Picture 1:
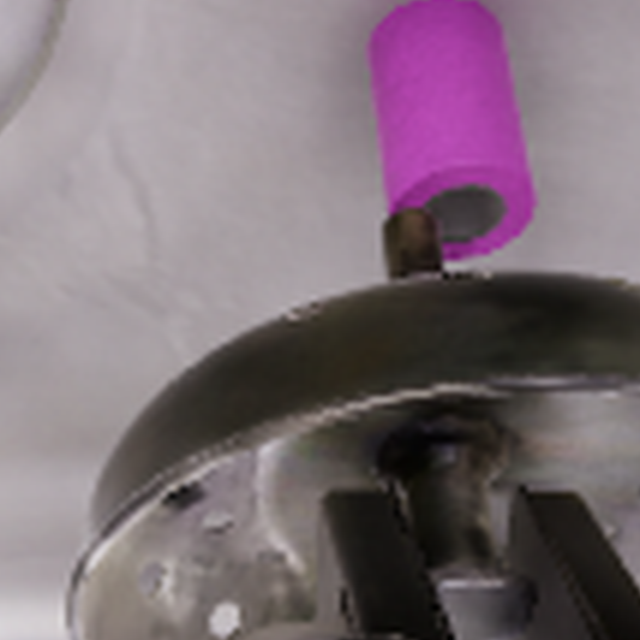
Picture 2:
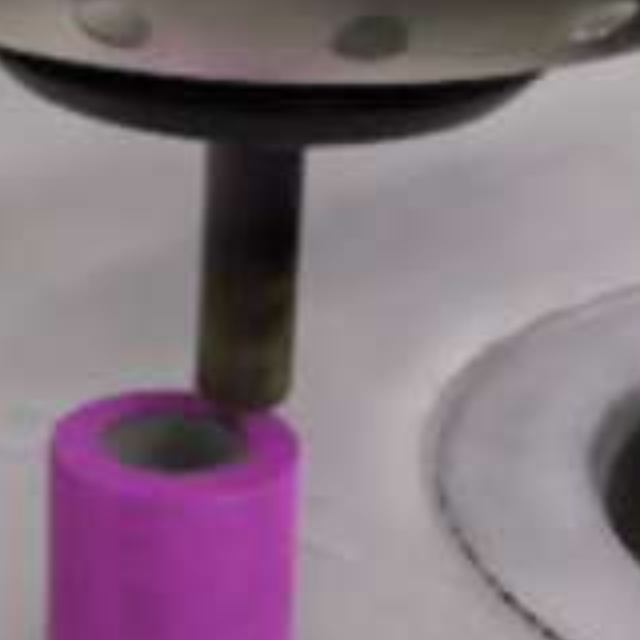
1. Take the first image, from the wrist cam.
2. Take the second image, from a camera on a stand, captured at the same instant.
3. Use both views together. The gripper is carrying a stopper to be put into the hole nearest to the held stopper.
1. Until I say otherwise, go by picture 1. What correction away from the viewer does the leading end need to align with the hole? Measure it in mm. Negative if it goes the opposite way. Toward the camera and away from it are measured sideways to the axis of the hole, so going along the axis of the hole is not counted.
1.7
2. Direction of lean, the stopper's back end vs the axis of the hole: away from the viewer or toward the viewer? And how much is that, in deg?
0.8 degrees toward
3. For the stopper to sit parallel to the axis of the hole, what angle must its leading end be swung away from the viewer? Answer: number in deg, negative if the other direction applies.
-0.8
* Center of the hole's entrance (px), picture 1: (462, 214)
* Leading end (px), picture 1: (408, 221)
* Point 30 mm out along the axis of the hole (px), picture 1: (497, 427)
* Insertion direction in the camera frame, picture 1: [-0.04, -0.87, 0.50]
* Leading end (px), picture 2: (241, 400)
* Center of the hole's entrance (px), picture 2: (175, 441)
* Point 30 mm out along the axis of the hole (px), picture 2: (188, 15)
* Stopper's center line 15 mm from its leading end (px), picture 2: (252, 196)
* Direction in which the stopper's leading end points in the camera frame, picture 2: [-0.03, 0.95, 0.32]
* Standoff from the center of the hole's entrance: 1.1 mm
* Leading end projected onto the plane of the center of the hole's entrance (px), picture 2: (241, 415)
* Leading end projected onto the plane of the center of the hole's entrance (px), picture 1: (407, 214)
